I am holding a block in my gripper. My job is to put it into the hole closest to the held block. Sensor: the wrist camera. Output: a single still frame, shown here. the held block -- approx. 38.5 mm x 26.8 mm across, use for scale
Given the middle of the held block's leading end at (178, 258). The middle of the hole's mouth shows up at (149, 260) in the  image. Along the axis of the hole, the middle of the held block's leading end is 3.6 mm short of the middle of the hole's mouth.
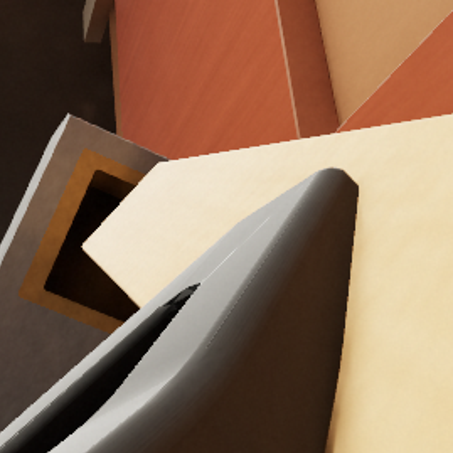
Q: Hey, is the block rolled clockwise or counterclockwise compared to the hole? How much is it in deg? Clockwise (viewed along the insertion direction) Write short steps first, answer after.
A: Across its leading end, its midline runs from (139, 303) to (215, 215)
Matched to the hole, that would run from (155, 313) to (199, 205)
So it's rolled about 20° clockwise
Answer: 20° clockwise
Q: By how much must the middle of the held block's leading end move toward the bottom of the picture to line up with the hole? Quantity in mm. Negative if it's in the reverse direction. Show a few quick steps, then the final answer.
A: Leading end at (178, 258), hole at (149, 260)
Gap along the axis ≈ 3.6 mm
Pushed straight in, it lands at (174, 258)
Its miss has a component of 1.9 px toward the top of the picture
Scale that way ≈ 4.29 px/mm
Offset = 1.9 / 4.29 = 0.4 mm
Answer: 0.4
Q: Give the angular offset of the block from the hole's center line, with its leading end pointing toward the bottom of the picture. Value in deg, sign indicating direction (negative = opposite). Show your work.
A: Leading end at (178, 258)
50 mm back along its center line: (227, 281)
If it were straight, that would be at (242, 256)
The difference has a component of 24.5 px toward the bottom of the picture
At about 5.69 px/mm, that's 24.5 / 5.69 = 4.3 mm
Its tail end leans asin(4.3 / 50) = 5° that way, so its leading end points toward the top of the picture
Answer: -5
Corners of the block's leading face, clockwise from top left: (158, 161), (271, 269), (198, 358), (80, 247)
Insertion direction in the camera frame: [-0.30, 0.27, 0.91]
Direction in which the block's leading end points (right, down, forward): [-0.25, 0.19, 0.95]
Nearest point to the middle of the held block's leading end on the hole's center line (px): (152, 260)
